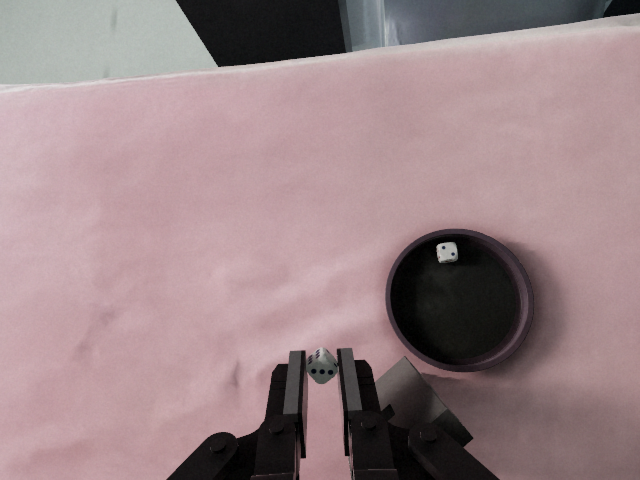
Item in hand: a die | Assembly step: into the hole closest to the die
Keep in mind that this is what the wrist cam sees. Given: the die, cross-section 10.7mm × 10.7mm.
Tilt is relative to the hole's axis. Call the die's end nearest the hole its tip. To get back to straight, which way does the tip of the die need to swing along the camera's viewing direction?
Toward the camera
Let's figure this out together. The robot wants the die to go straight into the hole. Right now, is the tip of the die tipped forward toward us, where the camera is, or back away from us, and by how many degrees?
Back away from us, 10 degrees.
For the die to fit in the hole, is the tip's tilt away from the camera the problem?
Yes
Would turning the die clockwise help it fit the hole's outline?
No.
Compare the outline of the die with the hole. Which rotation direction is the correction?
Counterclockwise
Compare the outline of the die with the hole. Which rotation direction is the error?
Clockwise
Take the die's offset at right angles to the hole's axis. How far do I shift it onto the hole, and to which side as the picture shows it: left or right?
4.7 mm to the right
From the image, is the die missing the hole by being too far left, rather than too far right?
Yes
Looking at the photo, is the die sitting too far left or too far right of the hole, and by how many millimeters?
Too far left, 4.7 mm
